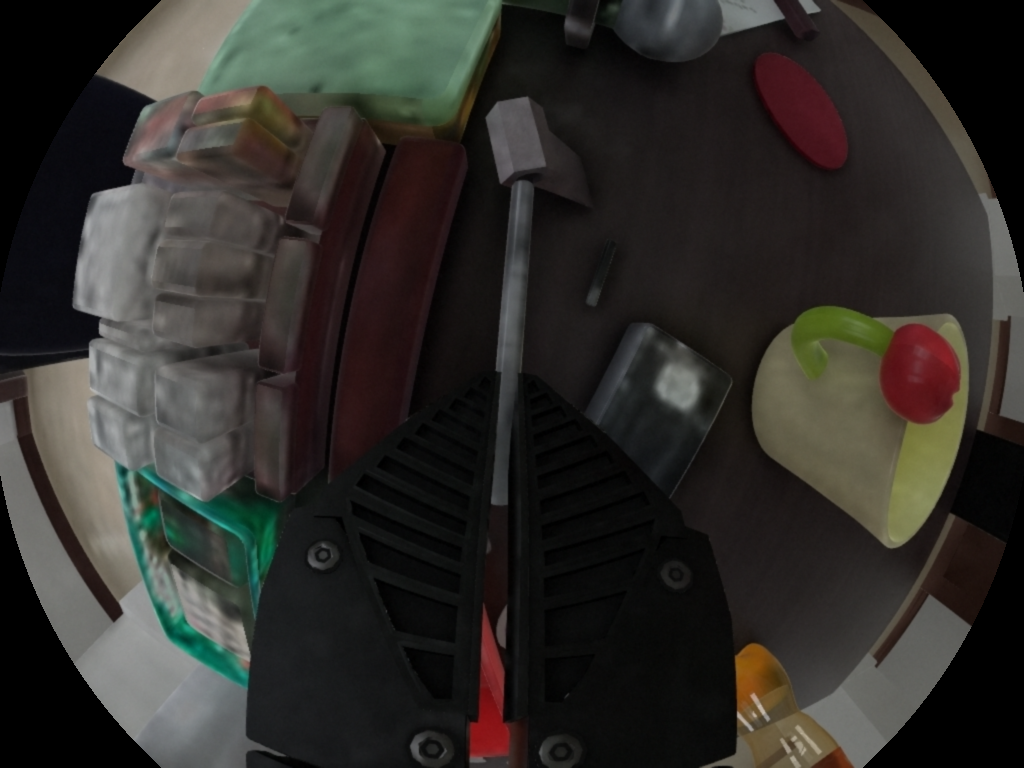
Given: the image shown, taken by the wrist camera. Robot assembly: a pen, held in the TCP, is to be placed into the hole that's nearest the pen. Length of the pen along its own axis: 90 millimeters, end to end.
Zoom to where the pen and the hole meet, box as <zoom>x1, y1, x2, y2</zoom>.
<zoom>480, 140, 590, 250</zoom>
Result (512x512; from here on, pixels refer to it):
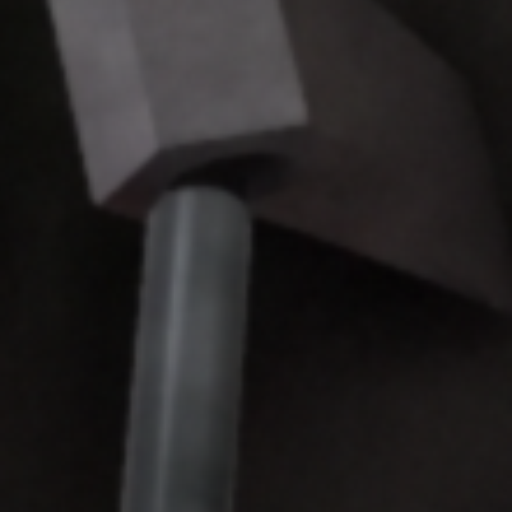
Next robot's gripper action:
Tilt the pen's back end 13° right and 15° farther from the camera, pivoting on its leading end. Shift the pen 3 mm right. Then guide it straight in.
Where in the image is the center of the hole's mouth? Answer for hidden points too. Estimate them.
(234, 180)
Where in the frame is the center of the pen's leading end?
(200, 209)
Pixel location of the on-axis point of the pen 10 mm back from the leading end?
(190, 339)
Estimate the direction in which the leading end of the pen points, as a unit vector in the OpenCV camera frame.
[0.08, -1.00, 0.04]
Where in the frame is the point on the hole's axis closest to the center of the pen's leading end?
(240, 204)
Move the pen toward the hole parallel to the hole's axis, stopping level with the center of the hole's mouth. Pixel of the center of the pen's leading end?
(195, 185)
